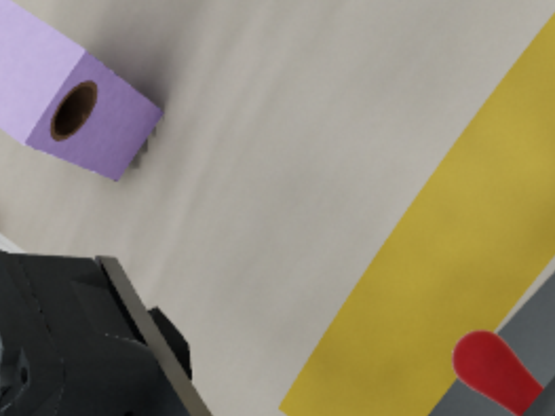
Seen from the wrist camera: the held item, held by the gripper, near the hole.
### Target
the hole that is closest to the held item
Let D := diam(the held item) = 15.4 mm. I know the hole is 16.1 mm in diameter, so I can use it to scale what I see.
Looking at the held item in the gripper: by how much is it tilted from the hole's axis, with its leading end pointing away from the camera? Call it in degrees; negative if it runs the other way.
+18
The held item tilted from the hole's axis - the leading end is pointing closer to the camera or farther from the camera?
Farther
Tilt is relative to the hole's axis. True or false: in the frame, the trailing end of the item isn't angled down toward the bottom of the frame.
False
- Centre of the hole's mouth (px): [74, 111]
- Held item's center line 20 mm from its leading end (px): [516, 389]
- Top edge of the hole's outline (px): [91, 87]
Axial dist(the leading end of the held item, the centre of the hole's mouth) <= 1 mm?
No
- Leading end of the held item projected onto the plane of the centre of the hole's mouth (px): [91, 84]
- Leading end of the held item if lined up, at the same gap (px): [440, 367]
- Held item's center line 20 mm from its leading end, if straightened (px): [519, 383]
